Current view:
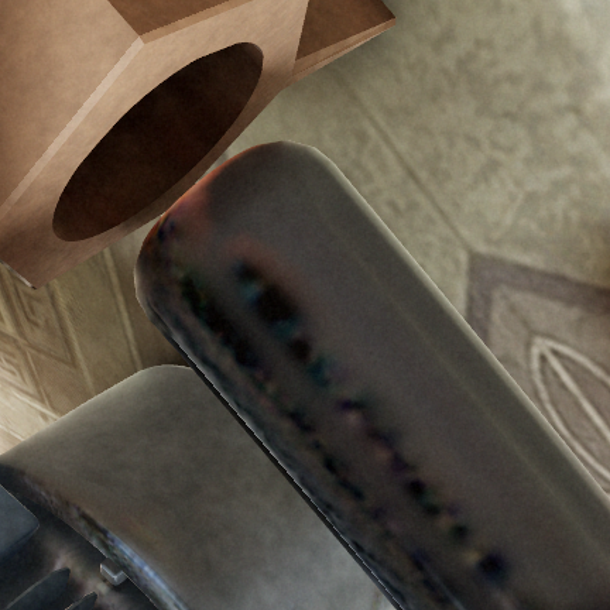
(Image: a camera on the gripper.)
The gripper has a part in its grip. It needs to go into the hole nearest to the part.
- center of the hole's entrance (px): (161, 148)
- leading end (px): (203, 197)
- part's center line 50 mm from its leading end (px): (468, 517)
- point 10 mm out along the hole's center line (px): (221, 215)
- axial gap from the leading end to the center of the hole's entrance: 6.1 mm
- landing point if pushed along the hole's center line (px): (169, 158)
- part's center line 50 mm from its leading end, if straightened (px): (479, 508)

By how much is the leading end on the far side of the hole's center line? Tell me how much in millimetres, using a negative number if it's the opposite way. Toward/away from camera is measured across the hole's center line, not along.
+5.1

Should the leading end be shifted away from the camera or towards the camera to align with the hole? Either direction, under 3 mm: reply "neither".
towards

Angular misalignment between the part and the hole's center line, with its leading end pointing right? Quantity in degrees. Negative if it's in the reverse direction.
+2

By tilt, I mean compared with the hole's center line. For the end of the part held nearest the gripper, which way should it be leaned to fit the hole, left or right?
right
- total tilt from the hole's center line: 2 degrees
